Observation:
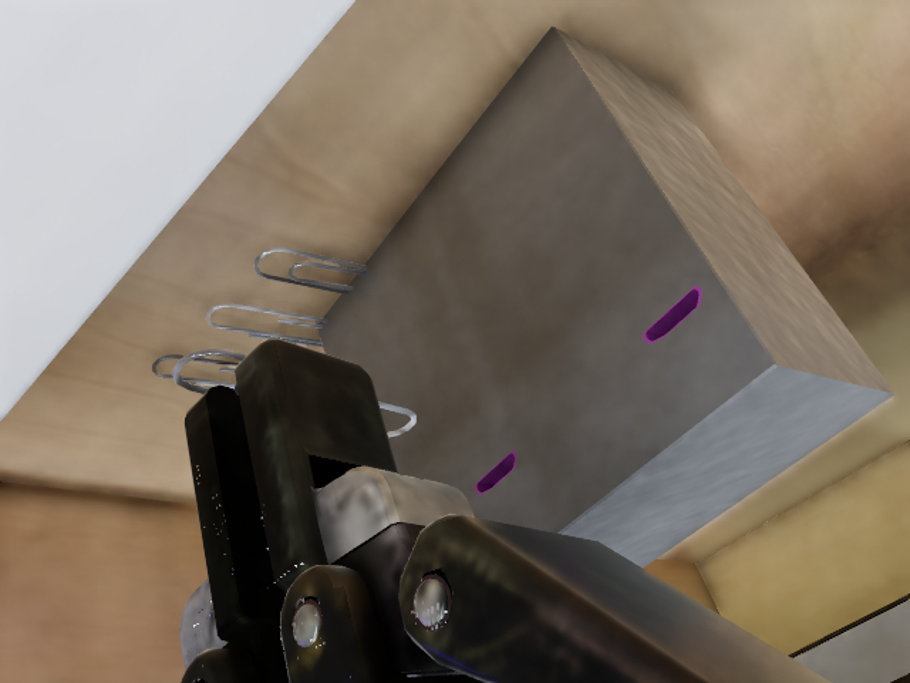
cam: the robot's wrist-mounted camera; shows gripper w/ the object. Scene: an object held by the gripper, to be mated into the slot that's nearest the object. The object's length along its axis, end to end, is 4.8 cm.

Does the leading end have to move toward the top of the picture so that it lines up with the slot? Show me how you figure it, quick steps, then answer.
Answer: Leading end at (409,428), slot at (496,474)
Gap along the axis ≈ 19.1 mm
Pushed straight in, it lands at (485,436)
Its miss has a component of 37.7 px toward the top of the picture
Scale that way ≈ 5.2 px/mm
Offset = 37.7 / 5.2 = 7.2 mm
Final answer: no
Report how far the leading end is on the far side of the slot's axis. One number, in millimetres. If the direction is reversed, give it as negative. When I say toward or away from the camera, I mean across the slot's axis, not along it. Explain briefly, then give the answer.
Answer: Leading end at (409,428), slot at (496,474)
Gap along the axis ≈ 19.1 mm
Pushed straight in, it lands at (485,436)
Its miss has a component of 13.4 px to the far side
Scale that way ≈ 3.54 px/mm
Offset = 13.4 / 3.54 = 3.8 mm
Final answer: 3.8
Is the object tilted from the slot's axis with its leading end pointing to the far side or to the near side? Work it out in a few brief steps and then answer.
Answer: If it were straight, the object would be seen about 52° from end-on
It's seen about 46° from end-on
Its back end leans 52 - 46 = 6° to the near side, so its leading end points to the far side
Final answer: far side
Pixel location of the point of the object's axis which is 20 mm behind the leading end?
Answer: (325,406)
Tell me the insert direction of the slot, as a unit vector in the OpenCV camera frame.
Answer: [0.75, 0.14, 0.64]
